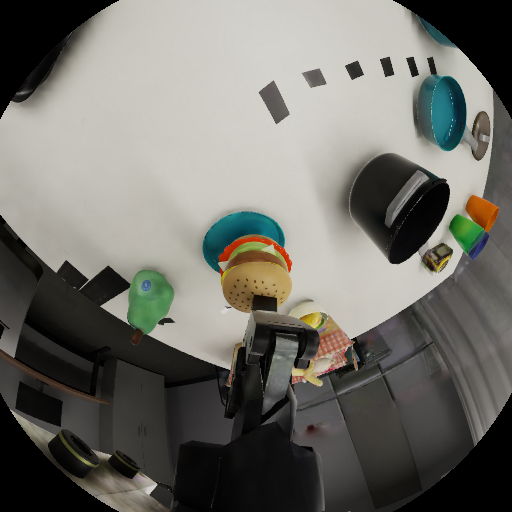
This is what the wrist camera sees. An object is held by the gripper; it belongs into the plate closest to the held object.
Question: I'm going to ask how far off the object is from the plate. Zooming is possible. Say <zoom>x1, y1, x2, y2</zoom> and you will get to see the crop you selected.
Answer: <zoom>170, 150, 340, 320</zoom>
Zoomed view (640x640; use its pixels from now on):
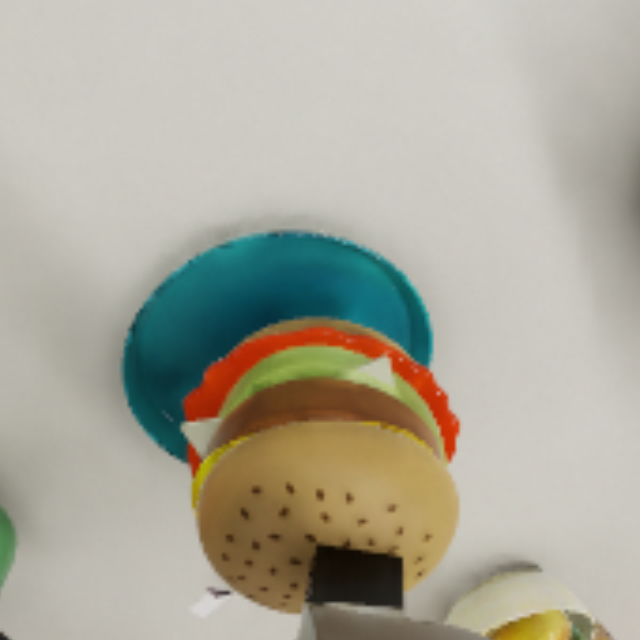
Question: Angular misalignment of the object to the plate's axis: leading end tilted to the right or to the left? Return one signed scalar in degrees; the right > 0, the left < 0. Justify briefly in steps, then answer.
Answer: Leading end at [318, 412]
50 mm back along its center line: [323, 534]
If it were straight, that would be at [353, 540]
The difference has a component of 27.5 px to the left
At about 3.88 px/mm, that's 27.5 / 3.88 = 7.1 mm
Its tail end leans asin(7.1 / 50) = 8° that way, so its leading end points to the right
So: 8
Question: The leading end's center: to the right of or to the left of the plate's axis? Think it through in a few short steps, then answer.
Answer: Leading end at [318, 412], plate at [280, 372]
Gap along the axis ≈ 14.5 mm
Pushed straight in, it lands at [310, 382]
Its miss has a component of 26.5 px to the right
Scale that way ≈ 3.16 px/mm
Offset = 26.5 / 3.16 = 8.4 mm
So: right
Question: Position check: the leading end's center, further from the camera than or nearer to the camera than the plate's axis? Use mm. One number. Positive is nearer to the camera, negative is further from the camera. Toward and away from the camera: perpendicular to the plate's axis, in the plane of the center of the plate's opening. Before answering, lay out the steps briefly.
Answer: Leading end at [318, 412], plate at [280, 372]
Gap along the axis ≈ 14.5 mm
Pushed straight in, it lands at [310, 382]
Its miss has a component of 16.5 px further from the camera
Scale that way ≈ 2.4 px/mm
Offset = 16.5 / 2.4 = 6.9 mm
So: -6.9
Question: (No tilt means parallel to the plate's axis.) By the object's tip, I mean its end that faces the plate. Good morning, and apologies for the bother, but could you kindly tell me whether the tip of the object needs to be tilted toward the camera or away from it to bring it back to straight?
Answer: Toward
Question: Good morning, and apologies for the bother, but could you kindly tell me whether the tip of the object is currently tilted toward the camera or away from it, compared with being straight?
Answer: Away
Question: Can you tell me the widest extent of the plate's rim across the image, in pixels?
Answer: 305
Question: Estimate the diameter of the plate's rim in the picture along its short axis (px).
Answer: 235
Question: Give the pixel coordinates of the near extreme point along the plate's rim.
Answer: [246, 242]
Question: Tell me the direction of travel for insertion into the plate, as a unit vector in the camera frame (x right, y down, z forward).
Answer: [-0.19, -0.65, 0.73]
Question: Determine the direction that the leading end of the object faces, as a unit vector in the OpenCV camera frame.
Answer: [-0.03, -0.61, 0.79]
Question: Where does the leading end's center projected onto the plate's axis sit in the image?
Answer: [287, 402]
